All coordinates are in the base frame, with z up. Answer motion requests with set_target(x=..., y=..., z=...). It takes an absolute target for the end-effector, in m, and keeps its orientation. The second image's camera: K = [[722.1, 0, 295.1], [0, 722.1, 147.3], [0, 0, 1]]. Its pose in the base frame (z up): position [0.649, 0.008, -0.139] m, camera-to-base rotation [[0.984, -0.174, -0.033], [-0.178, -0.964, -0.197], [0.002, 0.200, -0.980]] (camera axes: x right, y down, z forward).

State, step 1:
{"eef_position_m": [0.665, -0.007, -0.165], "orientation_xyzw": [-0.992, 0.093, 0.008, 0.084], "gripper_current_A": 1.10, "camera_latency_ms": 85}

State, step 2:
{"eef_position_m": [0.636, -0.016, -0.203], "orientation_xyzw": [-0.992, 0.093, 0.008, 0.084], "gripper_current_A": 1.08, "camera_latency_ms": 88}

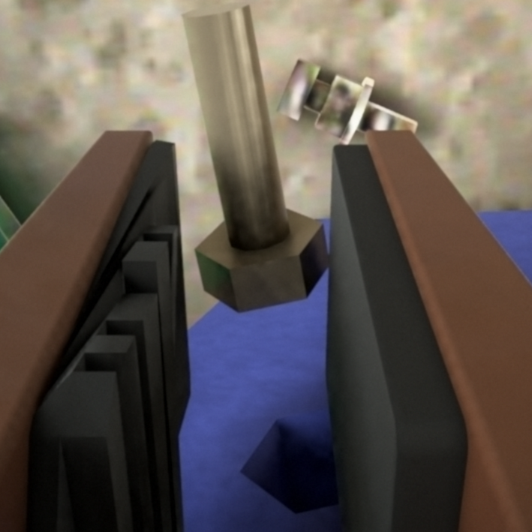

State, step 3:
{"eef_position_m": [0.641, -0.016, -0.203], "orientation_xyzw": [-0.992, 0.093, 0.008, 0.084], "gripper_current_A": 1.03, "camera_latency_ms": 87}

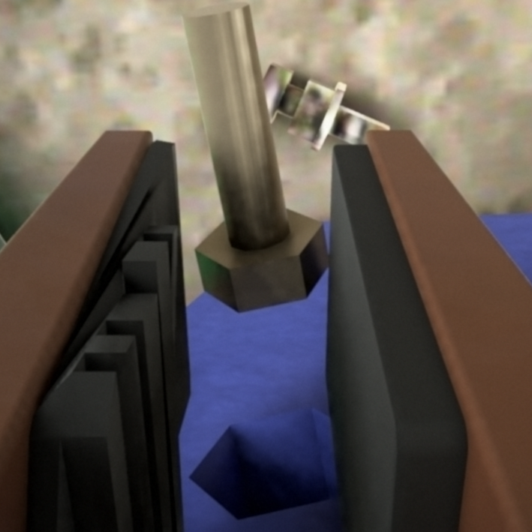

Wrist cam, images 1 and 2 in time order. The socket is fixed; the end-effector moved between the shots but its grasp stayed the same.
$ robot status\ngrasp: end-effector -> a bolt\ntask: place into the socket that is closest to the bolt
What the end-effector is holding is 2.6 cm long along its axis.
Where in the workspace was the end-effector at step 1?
[0.665, -0.007, -0.165]
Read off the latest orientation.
[-0.992, 0.093, 0.008, 0.084]
